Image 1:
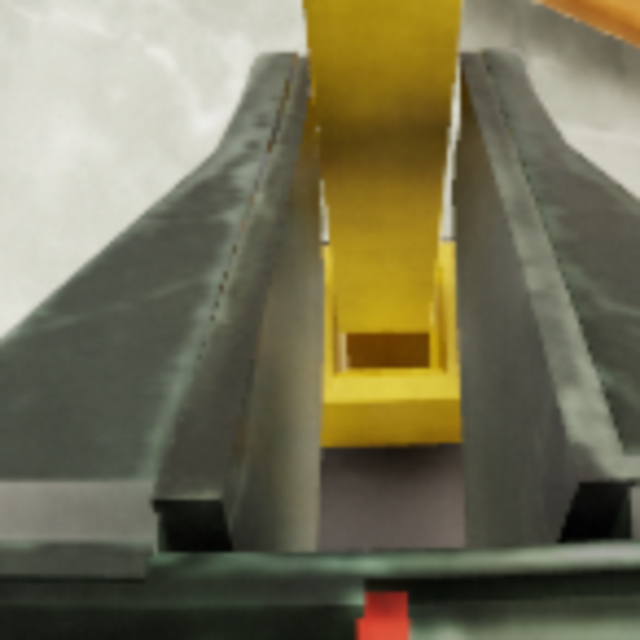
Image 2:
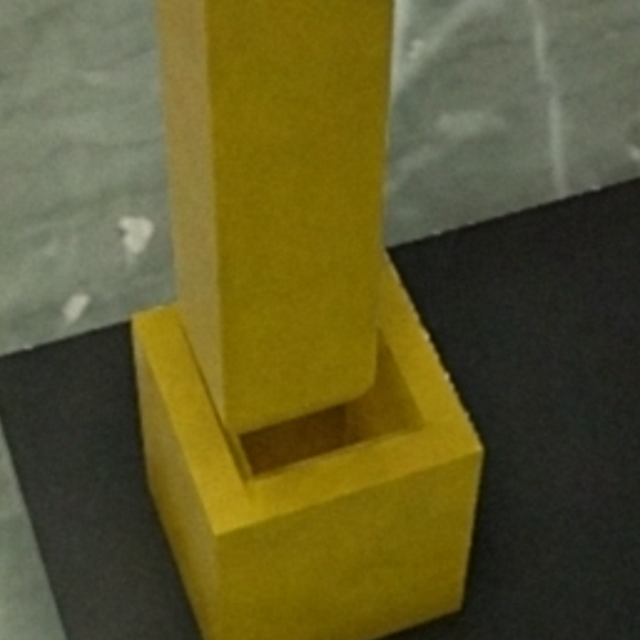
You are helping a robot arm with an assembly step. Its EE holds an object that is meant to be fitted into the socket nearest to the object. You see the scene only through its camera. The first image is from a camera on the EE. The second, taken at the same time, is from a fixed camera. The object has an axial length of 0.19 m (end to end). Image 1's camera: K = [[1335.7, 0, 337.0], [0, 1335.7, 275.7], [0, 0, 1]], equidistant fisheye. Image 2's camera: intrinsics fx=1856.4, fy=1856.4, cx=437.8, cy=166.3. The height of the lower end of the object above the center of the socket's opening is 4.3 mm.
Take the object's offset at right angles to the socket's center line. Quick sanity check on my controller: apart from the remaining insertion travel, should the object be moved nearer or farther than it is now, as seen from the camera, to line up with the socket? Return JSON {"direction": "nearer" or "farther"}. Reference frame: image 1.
{"direction": "nearer"}
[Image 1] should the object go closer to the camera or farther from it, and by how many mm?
closer to the camera, 3.0 mm
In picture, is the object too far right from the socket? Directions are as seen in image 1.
No
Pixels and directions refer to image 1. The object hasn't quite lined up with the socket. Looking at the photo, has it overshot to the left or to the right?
It has overshot to the left.
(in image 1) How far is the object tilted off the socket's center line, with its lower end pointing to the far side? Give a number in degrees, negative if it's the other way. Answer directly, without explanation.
0
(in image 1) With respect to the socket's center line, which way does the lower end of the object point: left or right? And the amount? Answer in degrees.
0°
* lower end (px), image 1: (383, 294)
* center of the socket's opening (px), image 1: (388, 321)
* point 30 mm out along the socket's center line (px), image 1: (386, 251)
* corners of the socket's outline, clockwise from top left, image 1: (333, 272), (439, 268), (444, 371), (335, 374)
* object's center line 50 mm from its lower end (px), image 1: (382, 155)
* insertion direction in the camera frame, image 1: [0.04, 0.35, 0.94]
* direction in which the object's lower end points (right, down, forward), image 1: [0.03, 0.35, 0.94]
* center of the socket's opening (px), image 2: (303, 379)
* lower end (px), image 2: (275, 366)
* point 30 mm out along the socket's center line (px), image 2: (305, 167)
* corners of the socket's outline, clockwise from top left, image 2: (189, 336), (355, 288), (420, 424), (246, 479)
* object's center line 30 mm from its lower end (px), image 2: (272, 144)
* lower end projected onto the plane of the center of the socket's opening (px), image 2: (275, 393)
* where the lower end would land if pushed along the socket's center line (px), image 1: (383, 303)
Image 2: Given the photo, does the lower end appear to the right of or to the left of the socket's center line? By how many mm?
left, 2.6 mm
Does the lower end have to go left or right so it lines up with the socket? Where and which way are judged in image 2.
right
